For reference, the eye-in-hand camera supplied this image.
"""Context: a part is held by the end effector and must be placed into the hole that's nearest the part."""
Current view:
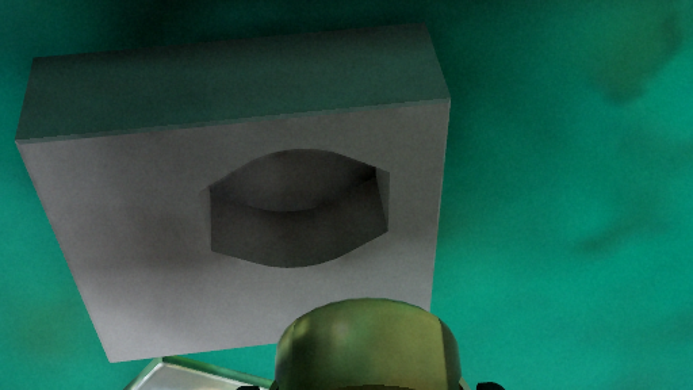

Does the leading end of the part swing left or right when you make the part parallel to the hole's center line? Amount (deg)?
left, 7 degrees
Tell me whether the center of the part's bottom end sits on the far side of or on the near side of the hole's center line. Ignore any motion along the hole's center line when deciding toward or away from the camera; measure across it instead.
far side
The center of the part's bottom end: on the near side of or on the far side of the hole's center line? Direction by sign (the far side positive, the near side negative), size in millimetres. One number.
3
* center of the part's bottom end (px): [366, 340]
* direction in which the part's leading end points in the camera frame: [-0.01, -0.74, 0.67]
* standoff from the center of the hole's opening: 24 mm
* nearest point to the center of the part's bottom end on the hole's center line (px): [312, 335]
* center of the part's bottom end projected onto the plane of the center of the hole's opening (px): [345, 219]
